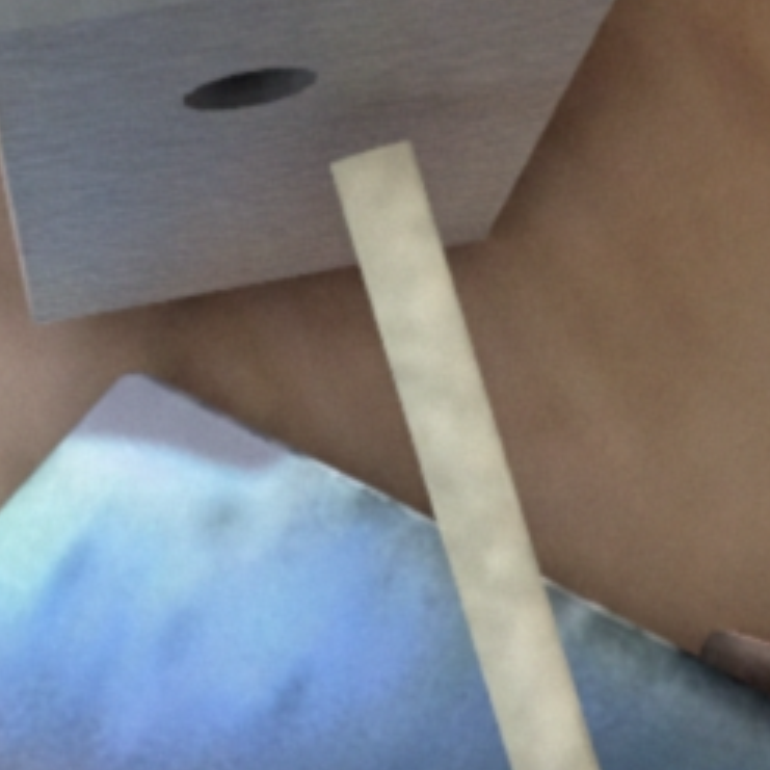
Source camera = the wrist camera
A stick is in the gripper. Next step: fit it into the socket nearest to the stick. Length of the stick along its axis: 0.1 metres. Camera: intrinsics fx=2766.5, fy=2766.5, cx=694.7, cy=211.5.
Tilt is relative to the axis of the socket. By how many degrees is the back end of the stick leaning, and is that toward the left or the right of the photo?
5°, toward the right.

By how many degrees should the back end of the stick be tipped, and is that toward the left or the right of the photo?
5°, toward the left.

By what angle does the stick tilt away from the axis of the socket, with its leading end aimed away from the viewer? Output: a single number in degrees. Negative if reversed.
-10

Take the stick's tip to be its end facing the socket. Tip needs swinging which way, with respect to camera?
Away from the camera.

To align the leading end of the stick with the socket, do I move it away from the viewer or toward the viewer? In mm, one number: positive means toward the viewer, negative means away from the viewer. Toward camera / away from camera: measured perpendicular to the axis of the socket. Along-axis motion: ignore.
9.9

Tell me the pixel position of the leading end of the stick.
(369, 152)

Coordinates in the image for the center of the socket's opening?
(250, 89)

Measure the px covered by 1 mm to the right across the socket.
18.9

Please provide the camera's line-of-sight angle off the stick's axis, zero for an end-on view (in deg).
87

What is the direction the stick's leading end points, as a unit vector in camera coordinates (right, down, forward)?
[-0.29, -0.96, 0.00]

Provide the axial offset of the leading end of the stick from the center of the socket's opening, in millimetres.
2.4

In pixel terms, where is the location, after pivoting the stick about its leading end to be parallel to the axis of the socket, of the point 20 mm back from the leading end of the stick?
(443, 493)

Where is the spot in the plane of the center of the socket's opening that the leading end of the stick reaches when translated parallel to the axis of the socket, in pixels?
(361, 112)
